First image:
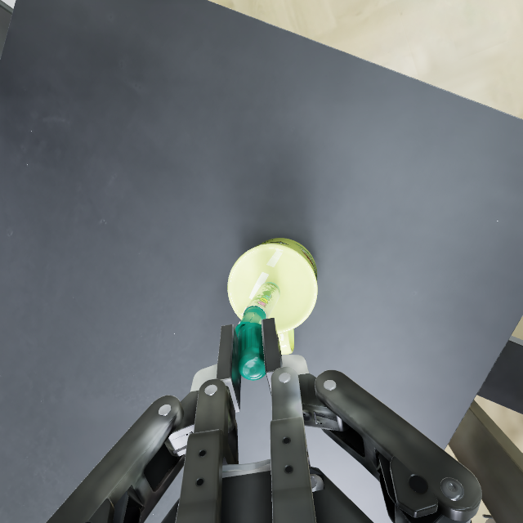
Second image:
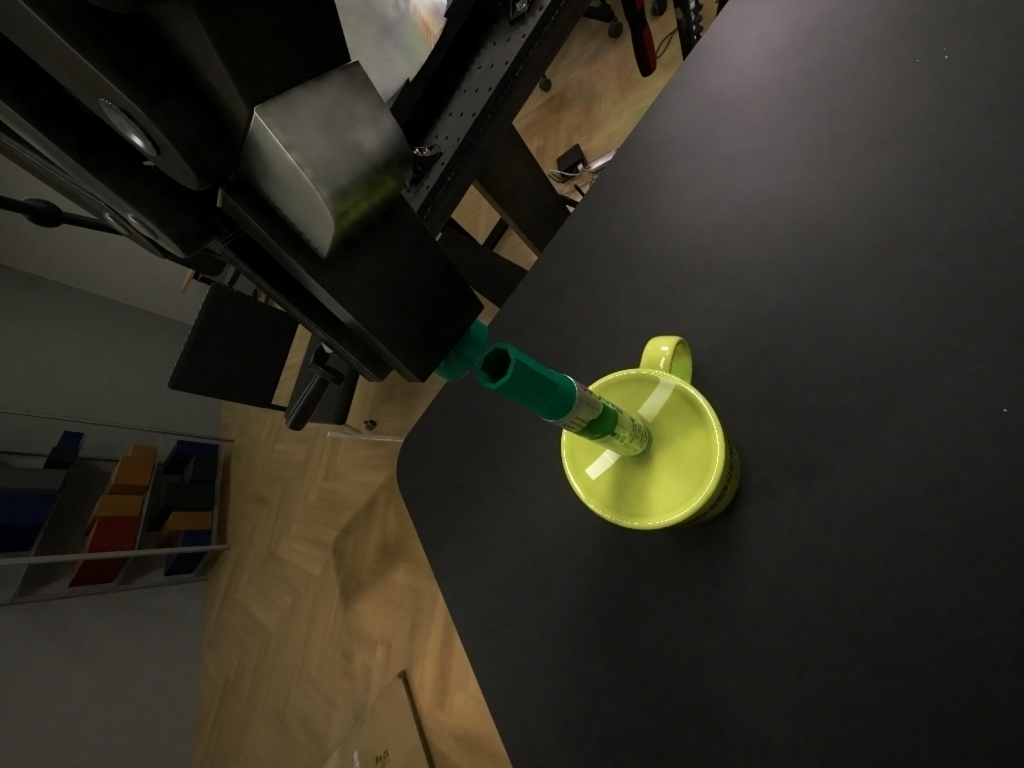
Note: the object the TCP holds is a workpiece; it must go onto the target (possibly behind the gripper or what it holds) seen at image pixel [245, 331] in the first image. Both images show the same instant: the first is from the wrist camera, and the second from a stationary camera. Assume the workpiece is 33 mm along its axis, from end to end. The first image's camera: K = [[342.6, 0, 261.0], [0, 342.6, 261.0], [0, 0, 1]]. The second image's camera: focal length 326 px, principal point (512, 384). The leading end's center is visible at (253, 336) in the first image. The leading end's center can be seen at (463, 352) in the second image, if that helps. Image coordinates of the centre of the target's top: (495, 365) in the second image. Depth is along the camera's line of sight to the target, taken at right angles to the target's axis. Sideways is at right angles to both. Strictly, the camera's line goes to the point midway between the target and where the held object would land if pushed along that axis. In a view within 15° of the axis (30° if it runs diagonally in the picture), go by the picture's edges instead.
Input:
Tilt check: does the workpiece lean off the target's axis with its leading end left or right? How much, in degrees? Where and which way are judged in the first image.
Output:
Left, 13 deg
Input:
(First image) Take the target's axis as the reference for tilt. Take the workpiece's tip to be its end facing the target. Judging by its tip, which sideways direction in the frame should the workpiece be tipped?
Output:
Right
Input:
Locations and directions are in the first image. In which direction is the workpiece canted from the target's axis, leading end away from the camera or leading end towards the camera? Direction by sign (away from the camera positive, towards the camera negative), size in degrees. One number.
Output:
-4
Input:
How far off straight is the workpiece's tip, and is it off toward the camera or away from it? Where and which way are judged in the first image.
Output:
4°, toward the camera
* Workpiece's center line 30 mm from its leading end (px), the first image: (253, 365)
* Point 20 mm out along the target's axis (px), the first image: (238, 343)
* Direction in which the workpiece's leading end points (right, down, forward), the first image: [-0.02, -0.27, 0.96]
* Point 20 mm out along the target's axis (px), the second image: (435, 333)
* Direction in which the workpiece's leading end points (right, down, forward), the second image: [0.64, 0.47, 0.61]
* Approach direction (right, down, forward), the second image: [0.59, 0.29, 0.75]
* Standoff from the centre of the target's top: 6.6 mm
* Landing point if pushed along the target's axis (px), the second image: (480, 361)
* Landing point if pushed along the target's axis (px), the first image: (255, 332)
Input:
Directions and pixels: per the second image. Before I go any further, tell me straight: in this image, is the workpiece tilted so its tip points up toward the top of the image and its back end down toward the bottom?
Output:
No
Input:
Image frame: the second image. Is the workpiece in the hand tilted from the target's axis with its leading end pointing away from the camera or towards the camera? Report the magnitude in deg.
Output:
Towards, 11 deg
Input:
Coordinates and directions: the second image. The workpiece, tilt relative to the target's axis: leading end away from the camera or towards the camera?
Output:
Towards
